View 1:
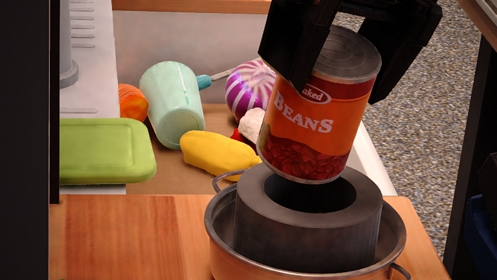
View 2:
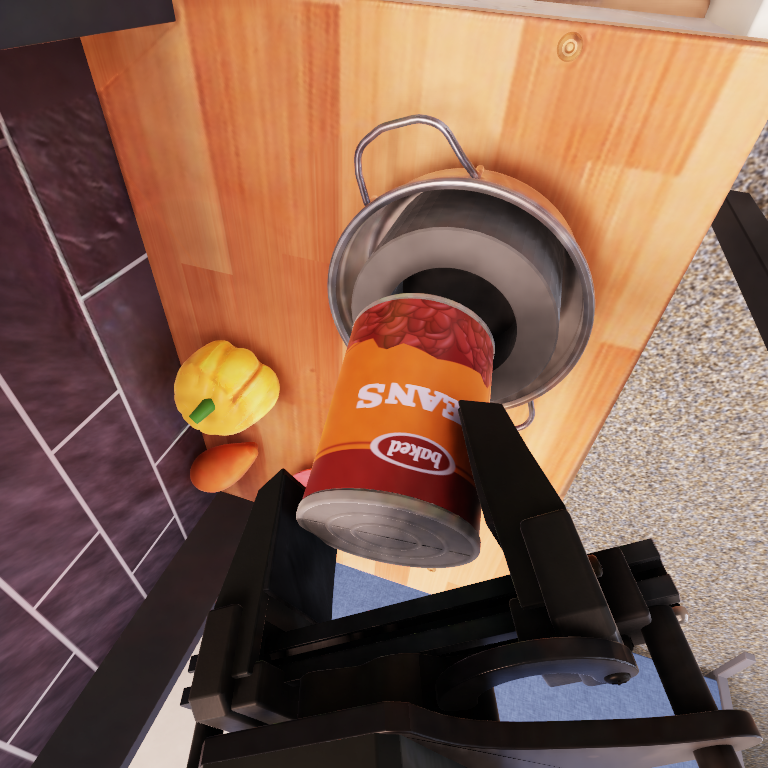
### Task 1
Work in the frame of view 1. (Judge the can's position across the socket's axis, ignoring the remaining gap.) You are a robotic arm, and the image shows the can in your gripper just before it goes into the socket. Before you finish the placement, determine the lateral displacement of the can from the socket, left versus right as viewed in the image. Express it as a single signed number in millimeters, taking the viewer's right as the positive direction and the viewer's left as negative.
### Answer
-6.2 mm

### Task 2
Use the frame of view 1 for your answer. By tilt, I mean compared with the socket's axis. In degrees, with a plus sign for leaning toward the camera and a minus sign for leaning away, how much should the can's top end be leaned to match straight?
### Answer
-10.5°

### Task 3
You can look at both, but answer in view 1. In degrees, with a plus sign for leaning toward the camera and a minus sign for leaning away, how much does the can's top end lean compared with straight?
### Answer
+10.5°

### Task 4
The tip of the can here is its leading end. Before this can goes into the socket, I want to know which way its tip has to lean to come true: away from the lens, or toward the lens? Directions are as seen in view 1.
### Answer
Toward the lens

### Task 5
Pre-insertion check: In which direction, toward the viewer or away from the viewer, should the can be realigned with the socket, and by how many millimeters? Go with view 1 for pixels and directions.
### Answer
Toward the viewer, 2.8 mm

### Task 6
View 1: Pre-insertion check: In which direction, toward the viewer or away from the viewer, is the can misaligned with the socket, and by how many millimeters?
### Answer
Away from the viewer, 2.8 mm

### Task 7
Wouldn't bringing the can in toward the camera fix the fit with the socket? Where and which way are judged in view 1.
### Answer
Yes

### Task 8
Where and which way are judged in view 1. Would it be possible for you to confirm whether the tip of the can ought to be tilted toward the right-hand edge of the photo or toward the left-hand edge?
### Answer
It ought to be tilted toward the right-hand edge.

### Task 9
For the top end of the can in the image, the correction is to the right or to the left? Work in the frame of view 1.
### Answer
left
